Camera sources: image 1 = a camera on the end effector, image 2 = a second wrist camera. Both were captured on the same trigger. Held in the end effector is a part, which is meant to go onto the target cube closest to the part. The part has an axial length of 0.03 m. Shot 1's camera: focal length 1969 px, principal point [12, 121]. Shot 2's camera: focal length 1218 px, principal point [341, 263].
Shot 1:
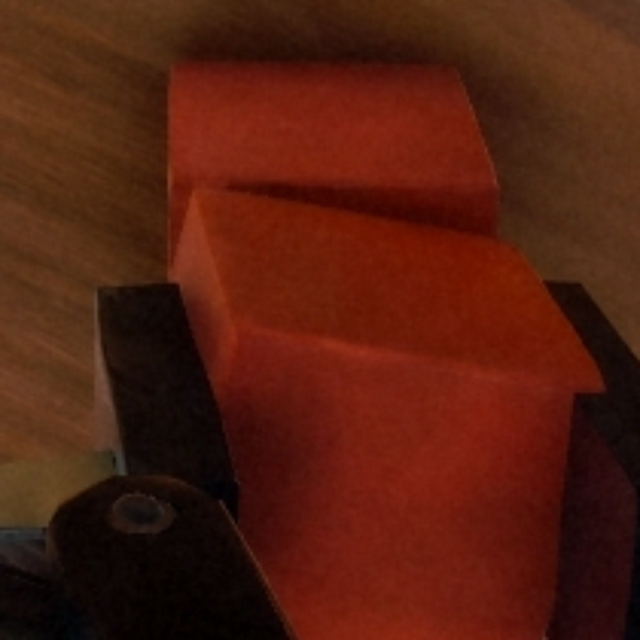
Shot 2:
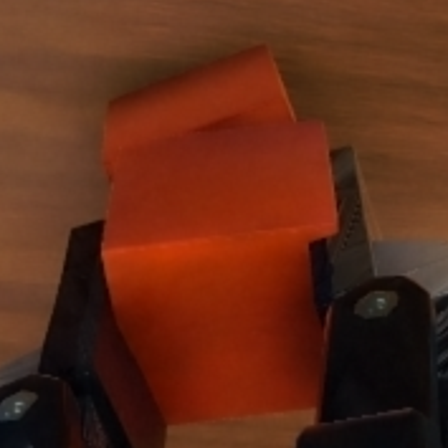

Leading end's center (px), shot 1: [315, 357]
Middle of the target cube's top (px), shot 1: [328, 332]
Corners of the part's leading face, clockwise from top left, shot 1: [191, 180], [515, 238], [431, 524], [122, 472]
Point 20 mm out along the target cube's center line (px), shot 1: [344, 450]
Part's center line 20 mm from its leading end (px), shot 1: [357, 464]
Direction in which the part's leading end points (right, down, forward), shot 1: [-0.02, -0.31, 0.95]
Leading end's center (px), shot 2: [234, 215]
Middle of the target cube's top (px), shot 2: [227, 216]
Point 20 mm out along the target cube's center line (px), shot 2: [238, 276]
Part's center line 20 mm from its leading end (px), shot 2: [235, 290]
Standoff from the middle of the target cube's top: 2.8 mm
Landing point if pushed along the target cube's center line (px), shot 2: [233, 207]
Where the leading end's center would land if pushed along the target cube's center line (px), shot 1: [313, 342]

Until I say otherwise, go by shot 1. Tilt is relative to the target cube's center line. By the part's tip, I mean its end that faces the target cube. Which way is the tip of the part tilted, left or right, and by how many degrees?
Left, 7 degrees

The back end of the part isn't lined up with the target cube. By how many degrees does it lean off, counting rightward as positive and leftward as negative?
+7°

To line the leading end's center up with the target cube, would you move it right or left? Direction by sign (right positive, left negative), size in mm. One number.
1.4

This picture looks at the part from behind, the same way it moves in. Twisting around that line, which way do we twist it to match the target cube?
Counterclockwise.

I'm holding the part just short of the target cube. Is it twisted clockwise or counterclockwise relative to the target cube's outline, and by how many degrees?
Clockwise, 12 degrees.

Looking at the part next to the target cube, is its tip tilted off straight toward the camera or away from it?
Its tip is tilted off away from the camera.

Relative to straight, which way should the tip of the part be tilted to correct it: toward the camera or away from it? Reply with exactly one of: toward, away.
toward

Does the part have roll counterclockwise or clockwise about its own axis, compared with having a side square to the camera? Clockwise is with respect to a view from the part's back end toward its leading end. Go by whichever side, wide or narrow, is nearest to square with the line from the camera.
Clockwise

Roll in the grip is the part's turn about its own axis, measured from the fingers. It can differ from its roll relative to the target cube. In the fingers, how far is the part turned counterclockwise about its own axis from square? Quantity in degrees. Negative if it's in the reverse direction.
-11

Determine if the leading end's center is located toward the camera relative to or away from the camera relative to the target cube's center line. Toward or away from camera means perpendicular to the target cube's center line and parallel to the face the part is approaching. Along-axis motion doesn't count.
Away

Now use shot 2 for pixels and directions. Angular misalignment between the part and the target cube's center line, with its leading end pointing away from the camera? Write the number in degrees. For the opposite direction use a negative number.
-5
